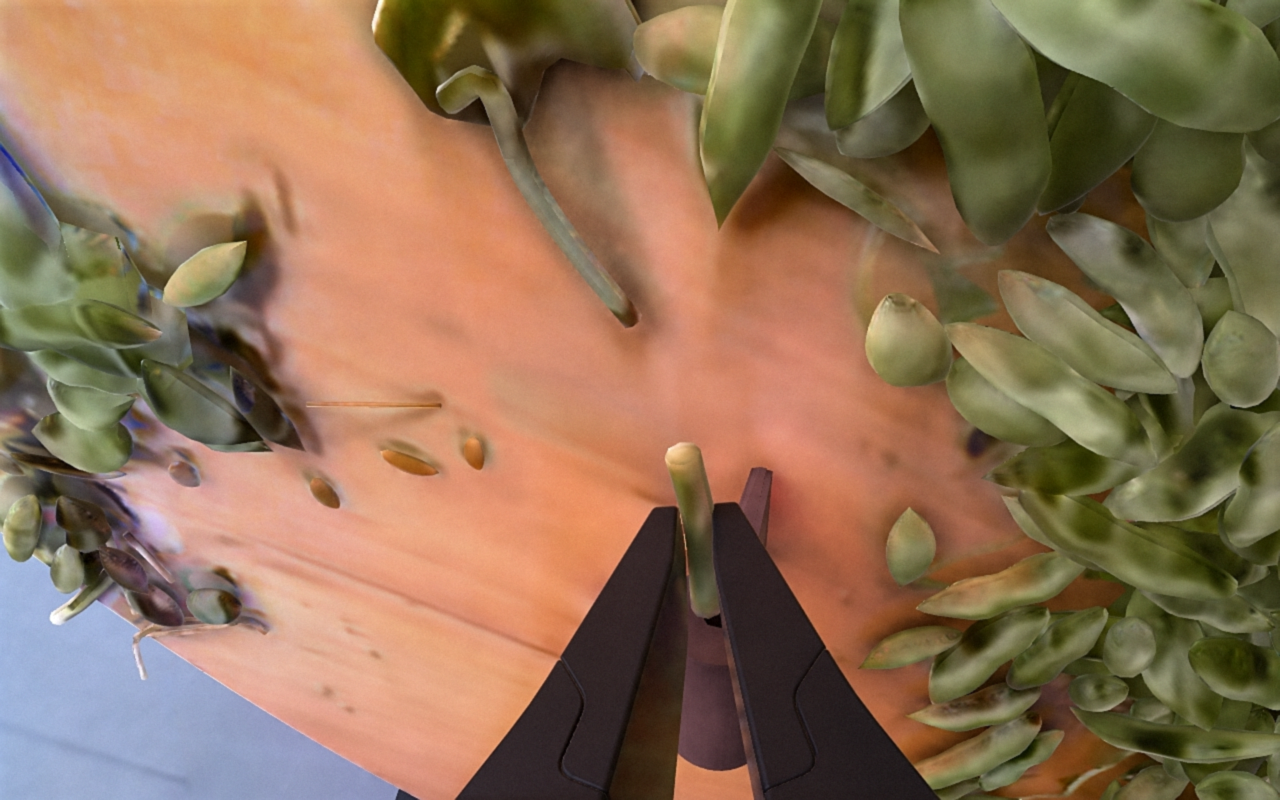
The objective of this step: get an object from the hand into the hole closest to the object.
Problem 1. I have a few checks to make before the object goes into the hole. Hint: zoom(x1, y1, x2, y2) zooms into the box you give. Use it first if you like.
zoom(520, 440, 770, 690)
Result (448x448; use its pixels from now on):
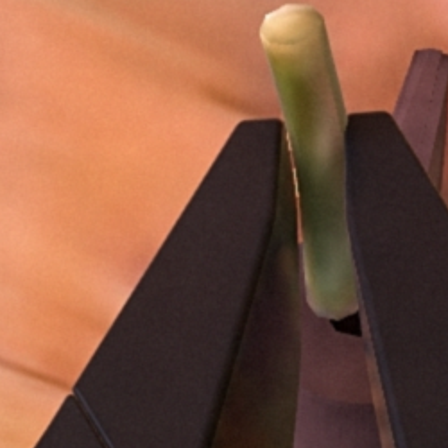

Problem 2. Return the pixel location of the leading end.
[334, 299]

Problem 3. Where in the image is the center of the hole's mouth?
[358, 311]

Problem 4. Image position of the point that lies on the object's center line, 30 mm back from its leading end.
[298, 64]

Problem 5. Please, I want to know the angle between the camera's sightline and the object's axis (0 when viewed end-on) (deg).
40°

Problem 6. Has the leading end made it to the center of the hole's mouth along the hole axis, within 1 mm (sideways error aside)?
no

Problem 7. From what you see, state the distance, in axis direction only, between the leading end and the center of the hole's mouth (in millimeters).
7 mm

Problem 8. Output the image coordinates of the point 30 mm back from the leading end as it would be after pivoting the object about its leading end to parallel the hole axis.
[340, 60]

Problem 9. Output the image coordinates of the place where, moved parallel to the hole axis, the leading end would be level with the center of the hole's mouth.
[333, 343]

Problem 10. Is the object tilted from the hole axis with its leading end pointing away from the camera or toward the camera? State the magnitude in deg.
away, 1°

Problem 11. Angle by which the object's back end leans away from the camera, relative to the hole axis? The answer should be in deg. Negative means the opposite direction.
-1

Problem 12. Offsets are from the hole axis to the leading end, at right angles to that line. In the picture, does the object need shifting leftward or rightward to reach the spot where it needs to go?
It needs shifting rightward.

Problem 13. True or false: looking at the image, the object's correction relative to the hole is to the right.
True

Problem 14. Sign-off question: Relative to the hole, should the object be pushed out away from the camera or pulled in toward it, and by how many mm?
Out away from the camera, 4 mm
